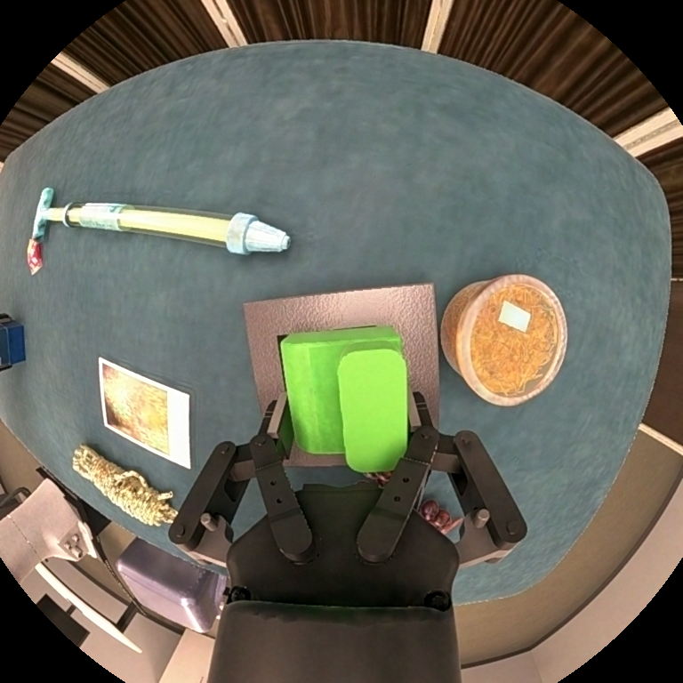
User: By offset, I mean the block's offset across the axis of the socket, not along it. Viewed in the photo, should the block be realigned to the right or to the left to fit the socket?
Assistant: Left

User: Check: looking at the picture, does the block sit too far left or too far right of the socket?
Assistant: Too far right

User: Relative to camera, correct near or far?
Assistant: Far

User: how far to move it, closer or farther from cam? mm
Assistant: farther, 5 mm

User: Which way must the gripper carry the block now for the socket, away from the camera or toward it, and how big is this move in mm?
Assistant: Away from the camera, 5 mm.

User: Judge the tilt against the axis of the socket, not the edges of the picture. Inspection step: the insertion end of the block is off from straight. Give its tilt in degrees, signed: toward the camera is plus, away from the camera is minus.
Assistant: 2°
